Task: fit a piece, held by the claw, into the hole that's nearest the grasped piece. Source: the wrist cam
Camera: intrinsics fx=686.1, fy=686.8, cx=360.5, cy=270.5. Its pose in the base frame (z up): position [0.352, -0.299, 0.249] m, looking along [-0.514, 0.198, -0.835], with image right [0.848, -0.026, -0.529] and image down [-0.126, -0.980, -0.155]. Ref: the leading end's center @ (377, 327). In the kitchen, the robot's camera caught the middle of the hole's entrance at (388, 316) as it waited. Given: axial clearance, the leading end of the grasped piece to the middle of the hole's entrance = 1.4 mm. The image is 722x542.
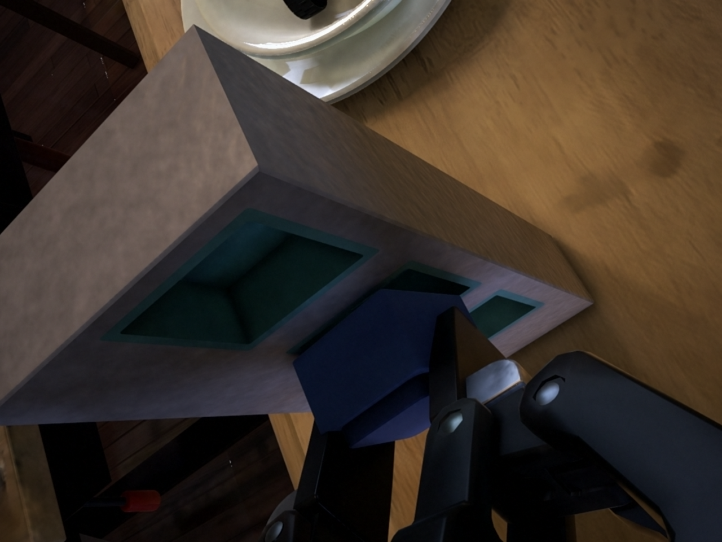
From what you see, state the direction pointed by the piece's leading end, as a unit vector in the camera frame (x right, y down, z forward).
[-0.39, -0.82, 0.41]

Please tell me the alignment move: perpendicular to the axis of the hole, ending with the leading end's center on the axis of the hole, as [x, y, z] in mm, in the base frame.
[2.7, 1.4, -1.9]

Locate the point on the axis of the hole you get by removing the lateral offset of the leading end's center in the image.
(391, 321)

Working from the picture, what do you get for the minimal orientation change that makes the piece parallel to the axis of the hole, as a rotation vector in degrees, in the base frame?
[0, 0, 1]

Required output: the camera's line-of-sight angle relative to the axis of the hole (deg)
70°

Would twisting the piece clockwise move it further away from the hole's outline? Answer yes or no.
No

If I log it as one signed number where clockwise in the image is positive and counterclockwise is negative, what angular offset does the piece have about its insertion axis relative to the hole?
-8°

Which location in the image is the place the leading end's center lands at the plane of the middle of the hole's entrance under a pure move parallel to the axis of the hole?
(375, 322)

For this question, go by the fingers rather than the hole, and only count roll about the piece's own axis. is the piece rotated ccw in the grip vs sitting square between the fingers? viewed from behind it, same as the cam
yes

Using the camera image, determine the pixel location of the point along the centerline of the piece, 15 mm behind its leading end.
(403, 383)

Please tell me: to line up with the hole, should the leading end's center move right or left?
right

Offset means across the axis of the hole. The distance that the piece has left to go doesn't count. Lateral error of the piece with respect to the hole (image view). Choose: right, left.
Left

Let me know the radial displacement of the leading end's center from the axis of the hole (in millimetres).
3.6 mm
